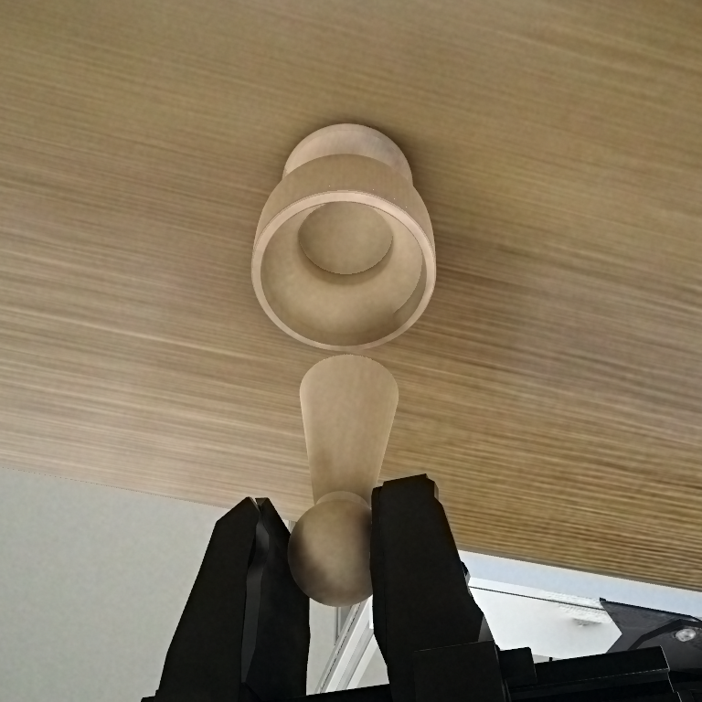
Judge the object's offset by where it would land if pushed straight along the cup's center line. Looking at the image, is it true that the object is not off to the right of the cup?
No
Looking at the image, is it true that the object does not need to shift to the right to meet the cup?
Yes
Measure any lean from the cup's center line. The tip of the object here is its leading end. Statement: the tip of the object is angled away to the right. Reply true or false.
true
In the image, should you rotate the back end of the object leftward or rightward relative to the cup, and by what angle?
Rightward, 2°
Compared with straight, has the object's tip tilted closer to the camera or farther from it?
Farther from the camera.
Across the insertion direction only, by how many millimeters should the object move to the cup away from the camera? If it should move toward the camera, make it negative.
-22 mm
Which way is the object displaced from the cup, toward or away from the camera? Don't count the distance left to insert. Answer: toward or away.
away
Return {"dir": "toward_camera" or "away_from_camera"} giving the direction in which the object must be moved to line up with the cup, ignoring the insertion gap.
{"dir": "toward_camera"}
